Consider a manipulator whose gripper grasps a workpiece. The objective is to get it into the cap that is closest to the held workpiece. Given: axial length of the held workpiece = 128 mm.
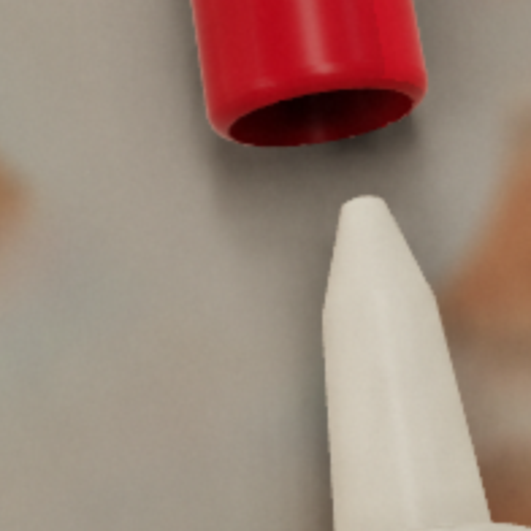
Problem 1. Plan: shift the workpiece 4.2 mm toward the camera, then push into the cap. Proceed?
No. That move goes the wrong way. Swing the workpiece's tail end 8° away from the camera, pivoting on its leading end. Shift the workpiece 4.2 mm away from the camera. Then guide it straight in.
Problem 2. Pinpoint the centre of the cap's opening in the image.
(320, 118)
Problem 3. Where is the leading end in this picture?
(362, 203)
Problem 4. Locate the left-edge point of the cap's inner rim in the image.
(227, 133)
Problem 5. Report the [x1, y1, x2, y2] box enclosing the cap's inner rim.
[228, 87, 413, 146]
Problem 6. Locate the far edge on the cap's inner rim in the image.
(325, 141)
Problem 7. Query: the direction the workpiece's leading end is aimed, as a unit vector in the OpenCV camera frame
[-0.14, -0.95, 0.26]
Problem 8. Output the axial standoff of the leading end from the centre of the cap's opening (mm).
7.7 mm
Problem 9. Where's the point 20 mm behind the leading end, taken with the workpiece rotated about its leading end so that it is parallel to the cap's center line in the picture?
(409, 480)
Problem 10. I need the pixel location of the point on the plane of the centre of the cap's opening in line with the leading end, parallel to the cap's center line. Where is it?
(345, 97)
